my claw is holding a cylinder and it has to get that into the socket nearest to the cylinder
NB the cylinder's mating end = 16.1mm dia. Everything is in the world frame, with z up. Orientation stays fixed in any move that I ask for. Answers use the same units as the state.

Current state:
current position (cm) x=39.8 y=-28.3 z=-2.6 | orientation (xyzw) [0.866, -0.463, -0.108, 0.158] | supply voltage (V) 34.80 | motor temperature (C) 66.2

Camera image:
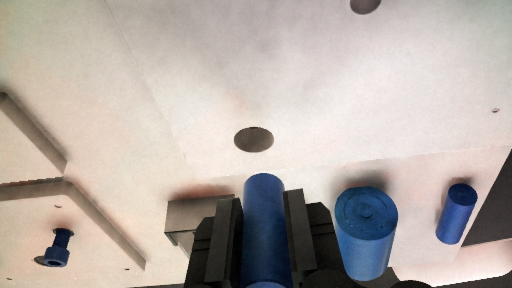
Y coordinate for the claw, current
-28.3 cm
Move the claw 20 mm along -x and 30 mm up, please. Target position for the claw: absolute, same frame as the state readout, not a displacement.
x=37.8 y=-28.3 z=0.4
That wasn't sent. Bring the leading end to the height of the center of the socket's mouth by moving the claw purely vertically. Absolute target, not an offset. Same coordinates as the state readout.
x=39.8 y=-28.3 z=-4.9
